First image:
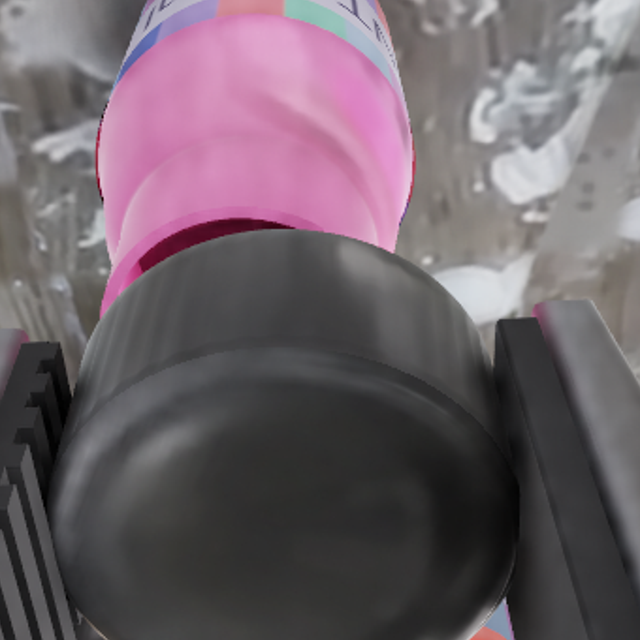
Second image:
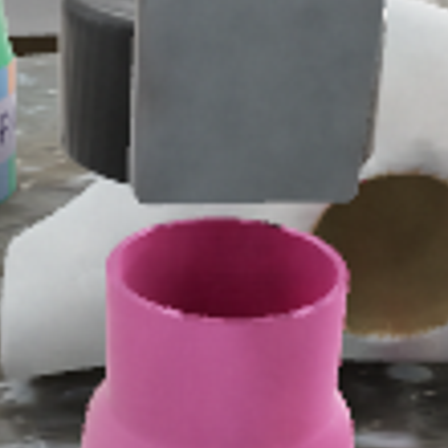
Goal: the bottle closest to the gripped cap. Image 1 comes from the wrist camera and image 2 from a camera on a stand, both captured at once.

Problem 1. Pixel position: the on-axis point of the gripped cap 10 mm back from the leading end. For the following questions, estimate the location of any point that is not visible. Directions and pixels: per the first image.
(284, 487)
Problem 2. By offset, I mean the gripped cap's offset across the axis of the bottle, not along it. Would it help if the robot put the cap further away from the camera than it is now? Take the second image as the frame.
No
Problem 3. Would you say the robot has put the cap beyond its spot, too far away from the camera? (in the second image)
Yes
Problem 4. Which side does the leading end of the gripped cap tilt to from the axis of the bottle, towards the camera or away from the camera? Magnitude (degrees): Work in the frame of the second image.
0.3° away
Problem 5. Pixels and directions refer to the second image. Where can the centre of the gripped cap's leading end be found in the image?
(216, 136)
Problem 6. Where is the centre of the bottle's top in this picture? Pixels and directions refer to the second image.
(227, 265)
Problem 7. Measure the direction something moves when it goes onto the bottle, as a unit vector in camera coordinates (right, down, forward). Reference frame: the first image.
[0.03, -0.55, 0.84]
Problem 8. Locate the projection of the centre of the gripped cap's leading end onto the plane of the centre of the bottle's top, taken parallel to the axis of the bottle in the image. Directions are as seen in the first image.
(286, 321)
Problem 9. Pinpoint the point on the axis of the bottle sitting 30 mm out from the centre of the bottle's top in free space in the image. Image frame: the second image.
(244, 13)
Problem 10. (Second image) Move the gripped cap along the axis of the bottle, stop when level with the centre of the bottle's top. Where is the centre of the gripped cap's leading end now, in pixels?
(210, 250)
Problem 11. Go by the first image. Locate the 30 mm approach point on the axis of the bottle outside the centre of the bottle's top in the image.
(227, 554)
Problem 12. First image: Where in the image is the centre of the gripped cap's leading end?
(285, 411)
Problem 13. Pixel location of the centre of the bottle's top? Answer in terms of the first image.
(243, 335)
